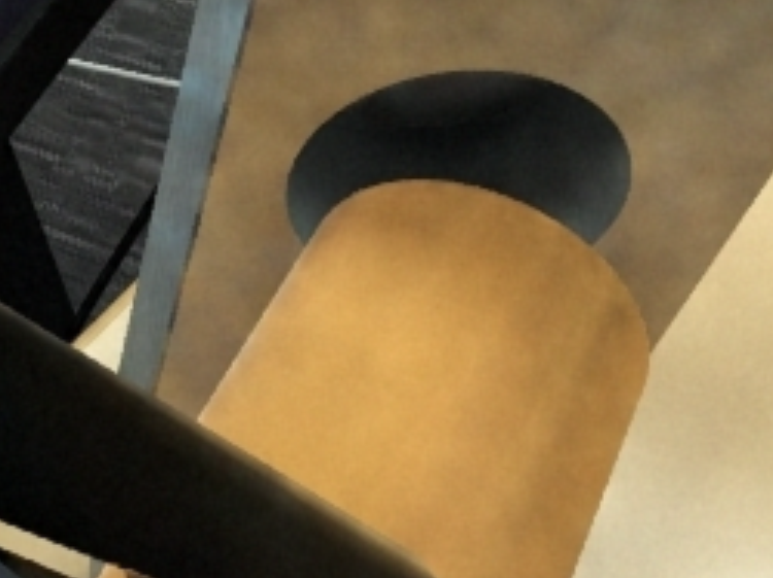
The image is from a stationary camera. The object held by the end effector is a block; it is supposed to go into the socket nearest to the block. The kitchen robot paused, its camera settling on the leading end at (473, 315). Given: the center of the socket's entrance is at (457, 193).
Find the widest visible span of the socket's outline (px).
347 px

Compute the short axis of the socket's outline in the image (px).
223 px

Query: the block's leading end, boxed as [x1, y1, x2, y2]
[312, 176, 651, 438]

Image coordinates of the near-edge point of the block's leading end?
(470, 181)

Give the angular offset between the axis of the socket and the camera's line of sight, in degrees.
50 degrees

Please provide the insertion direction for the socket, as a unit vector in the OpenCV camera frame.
[-0.01, -0.76, 0.65]

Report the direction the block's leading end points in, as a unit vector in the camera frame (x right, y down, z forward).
[0.43, -0.64, 0.64]

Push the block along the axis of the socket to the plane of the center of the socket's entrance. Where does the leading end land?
(459, 192)

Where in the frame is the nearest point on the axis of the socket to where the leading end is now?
(471, 316)

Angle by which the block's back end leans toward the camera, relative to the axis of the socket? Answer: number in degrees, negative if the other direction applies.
9

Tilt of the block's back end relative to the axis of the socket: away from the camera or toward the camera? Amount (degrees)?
toward, 9 degrees

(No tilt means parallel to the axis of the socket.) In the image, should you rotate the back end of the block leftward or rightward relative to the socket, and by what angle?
Rightward, 25°

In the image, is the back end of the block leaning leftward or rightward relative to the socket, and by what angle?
Leftward, 25°
